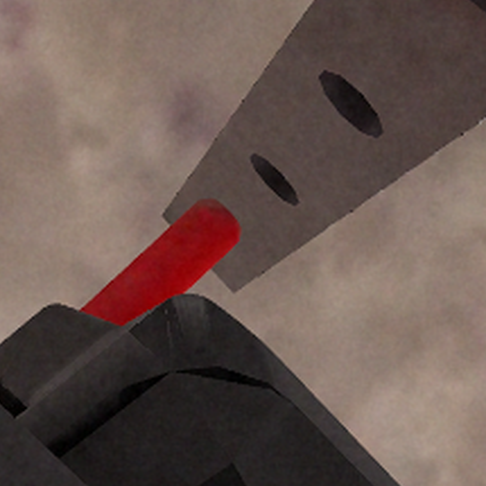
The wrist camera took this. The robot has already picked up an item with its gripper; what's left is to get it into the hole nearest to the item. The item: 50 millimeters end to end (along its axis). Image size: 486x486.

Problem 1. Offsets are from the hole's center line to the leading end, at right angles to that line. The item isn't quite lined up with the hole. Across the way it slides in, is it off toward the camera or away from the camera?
away
